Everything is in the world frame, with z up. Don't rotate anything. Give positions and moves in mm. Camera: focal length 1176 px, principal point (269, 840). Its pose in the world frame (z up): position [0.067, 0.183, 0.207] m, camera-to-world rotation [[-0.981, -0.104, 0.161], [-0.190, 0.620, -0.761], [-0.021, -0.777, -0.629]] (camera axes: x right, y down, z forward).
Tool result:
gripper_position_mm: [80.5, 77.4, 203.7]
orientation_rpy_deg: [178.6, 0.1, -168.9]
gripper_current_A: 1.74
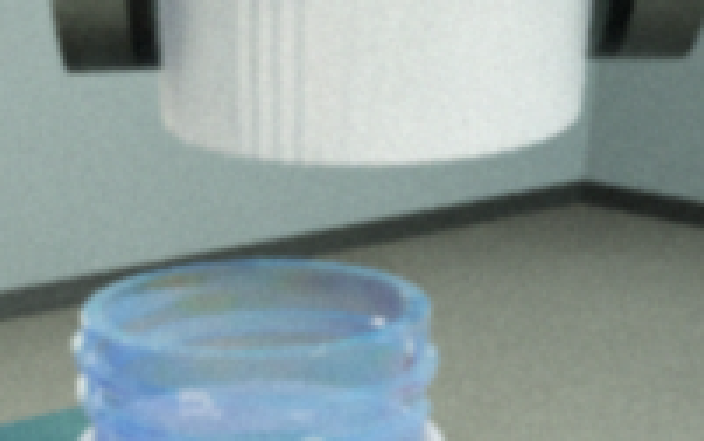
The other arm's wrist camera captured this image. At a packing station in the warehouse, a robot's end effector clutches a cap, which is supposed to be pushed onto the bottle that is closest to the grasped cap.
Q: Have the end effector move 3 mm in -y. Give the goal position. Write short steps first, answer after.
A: Now at [80.5, 77.4, 203.7]
Move by [0.0, -3.0, 0.0]
x: 80.5 + 0.0 = 80.5
y: 77.4 - 3.0 = 74.4
z: 203.7 + 0.0 = 203.7
Answer: [80.5, 74.4, 203.7]
